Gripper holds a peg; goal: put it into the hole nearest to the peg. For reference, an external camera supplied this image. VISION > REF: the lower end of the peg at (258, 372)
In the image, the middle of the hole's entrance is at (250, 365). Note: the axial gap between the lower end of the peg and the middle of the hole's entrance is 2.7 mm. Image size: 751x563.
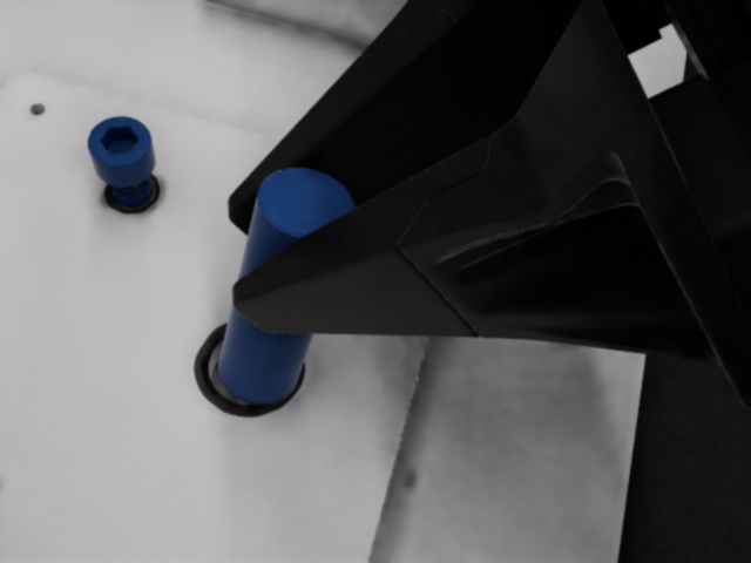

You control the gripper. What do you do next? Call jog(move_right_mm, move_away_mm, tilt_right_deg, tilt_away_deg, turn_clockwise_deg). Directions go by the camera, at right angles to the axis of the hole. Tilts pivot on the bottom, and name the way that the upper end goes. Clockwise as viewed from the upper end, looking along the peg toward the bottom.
jog(-1.3, 2.7, -11, -10, 0)
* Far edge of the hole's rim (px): (248, 327)
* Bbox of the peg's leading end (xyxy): [217, 339, 297, 406]
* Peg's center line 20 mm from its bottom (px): (275, 311)
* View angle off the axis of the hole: 23°
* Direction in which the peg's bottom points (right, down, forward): [-0.25, 0.62, 0.74]
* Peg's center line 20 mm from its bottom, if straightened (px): (255, 328)
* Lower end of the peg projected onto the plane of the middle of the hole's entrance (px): (258, 377)
